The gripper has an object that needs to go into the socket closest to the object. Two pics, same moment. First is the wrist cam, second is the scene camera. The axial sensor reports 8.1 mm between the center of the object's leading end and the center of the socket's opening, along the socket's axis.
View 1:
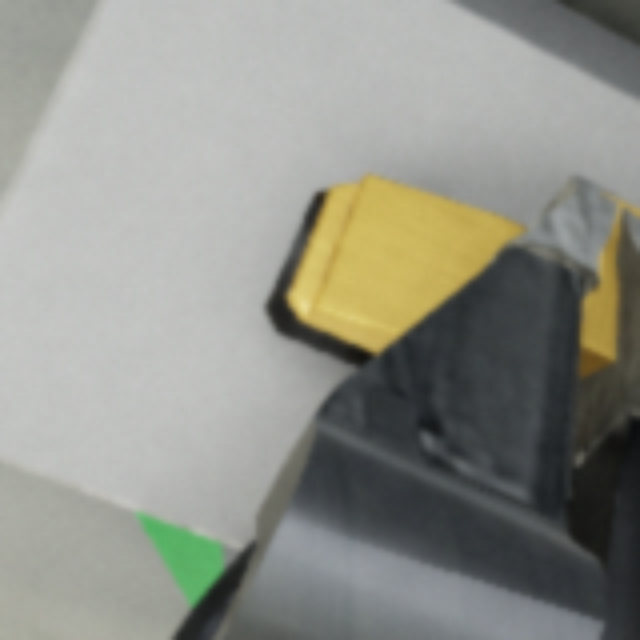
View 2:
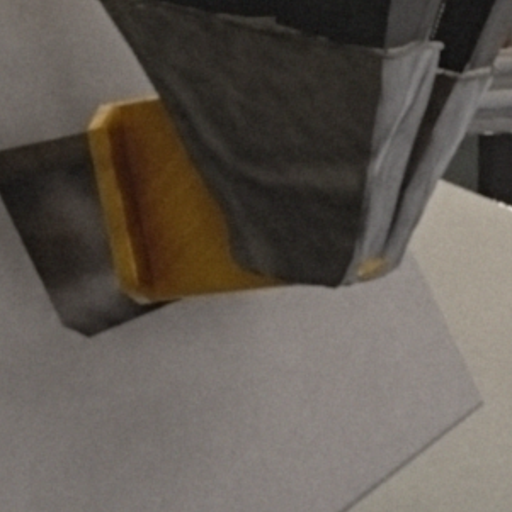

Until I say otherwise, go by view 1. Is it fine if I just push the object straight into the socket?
No. Tilt the object's rear end 16° toward the bottom of the picture and 7° toward the viewer, pivoting on its leading end. Then slide it straight in.
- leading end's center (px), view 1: [439, 303]
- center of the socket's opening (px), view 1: [419, 308]
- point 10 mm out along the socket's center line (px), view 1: [444, 304]
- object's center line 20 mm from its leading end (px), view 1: [509, 237]
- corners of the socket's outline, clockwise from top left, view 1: [321, 177], [566, 293], [512, 433], [257, 324]
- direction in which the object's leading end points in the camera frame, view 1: [-0.39, 0.35, 0.85]
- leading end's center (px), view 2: [202, 182]
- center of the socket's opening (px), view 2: [141, 214]
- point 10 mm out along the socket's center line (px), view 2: [215, 173]
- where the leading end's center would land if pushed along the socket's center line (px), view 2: [142, 215]
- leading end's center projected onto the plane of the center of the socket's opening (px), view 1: [418, 306]
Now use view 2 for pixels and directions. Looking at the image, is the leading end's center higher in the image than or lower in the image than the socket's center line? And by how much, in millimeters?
lower, 0.1 mm
